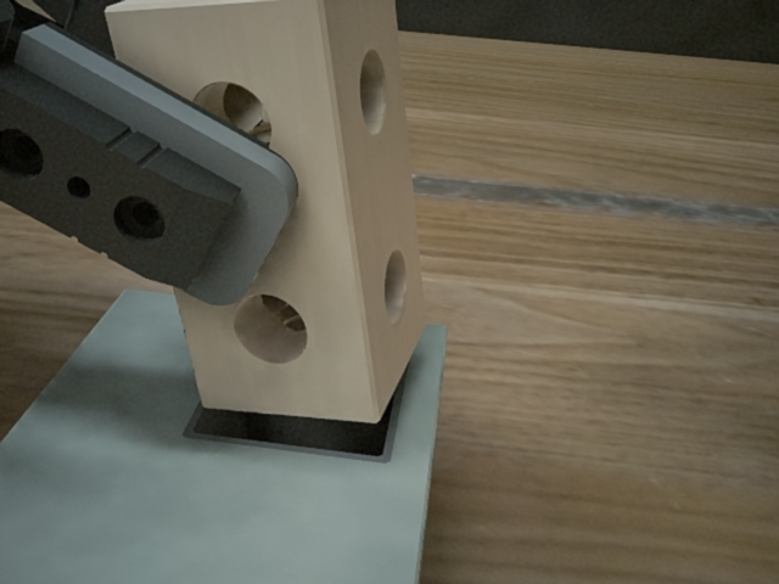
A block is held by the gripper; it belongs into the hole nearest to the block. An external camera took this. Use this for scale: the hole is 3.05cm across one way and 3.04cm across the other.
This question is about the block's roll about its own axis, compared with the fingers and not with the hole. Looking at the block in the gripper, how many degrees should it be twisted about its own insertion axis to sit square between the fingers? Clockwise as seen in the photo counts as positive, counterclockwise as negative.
-7.3°
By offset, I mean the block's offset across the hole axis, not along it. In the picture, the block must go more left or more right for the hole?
More left
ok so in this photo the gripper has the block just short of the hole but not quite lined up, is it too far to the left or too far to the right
too far to the right
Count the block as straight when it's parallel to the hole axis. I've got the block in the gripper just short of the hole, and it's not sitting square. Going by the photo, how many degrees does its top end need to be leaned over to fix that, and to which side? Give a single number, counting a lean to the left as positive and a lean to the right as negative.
-9.1°
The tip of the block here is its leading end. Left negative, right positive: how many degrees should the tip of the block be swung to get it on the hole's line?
-9.1°
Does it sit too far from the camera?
No.
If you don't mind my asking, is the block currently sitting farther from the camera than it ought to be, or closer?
closer
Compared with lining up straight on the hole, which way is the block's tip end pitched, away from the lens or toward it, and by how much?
Toward the lens, 3.5°
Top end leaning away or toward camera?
away
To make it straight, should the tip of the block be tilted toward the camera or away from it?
The tip should be tilted 3.5° away from the camera.
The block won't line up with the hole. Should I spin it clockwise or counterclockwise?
Spin it 9.2° counterclockwise.
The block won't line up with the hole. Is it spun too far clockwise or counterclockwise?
It's spun 9.2° too far clockwise.
